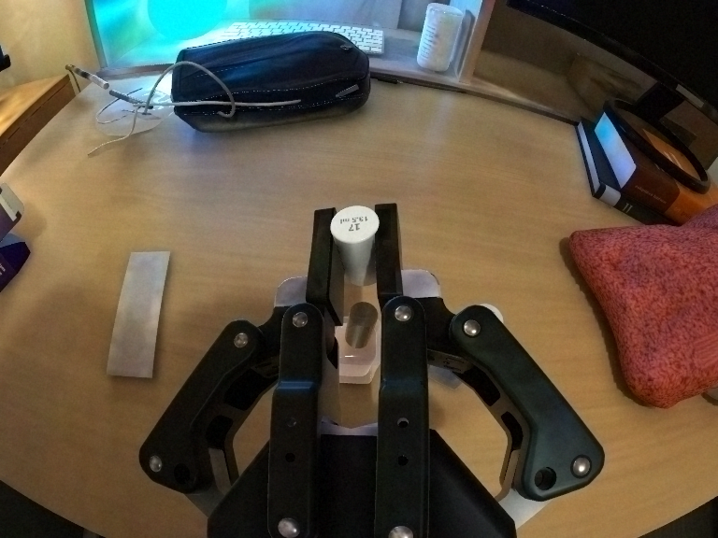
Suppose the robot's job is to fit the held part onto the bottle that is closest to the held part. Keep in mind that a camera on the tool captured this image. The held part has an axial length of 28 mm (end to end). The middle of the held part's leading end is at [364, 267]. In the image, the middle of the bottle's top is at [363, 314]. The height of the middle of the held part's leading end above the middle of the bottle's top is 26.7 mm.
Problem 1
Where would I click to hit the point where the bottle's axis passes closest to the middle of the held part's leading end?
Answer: [372, 282]
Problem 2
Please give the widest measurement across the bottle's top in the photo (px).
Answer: 29 px
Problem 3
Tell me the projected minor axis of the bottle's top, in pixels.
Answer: 25 px
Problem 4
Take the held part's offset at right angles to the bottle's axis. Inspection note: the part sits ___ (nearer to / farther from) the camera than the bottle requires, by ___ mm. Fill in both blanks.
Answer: Farther from, 5.9 mm
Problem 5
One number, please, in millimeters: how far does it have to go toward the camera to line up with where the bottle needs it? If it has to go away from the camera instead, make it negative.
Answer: +5.9 mm
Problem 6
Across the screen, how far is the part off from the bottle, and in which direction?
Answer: 4.2 mm to the left
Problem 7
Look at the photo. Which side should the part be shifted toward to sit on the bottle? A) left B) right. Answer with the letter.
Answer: B
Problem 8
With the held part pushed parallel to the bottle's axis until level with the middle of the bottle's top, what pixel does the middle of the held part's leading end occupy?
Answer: [357, 301]
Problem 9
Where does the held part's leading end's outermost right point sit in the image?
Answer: [386, 270]
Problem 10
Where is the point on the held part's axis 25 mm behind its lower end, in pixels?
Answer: [355, 227]
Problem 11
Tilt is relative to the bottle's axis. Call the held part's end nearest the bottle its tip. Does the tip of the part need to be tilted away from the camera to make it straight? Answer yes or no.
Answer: no
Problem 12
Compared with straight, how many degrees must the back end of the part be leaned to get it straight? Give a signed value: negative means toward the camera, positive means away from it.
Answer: +5°
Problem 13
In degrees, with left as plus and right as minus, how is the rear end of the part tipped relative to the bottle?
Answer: +14°
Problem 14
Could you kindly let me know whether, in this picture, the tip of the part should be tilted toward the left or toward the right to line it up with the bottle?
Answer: The tip should be tilted toward the left.
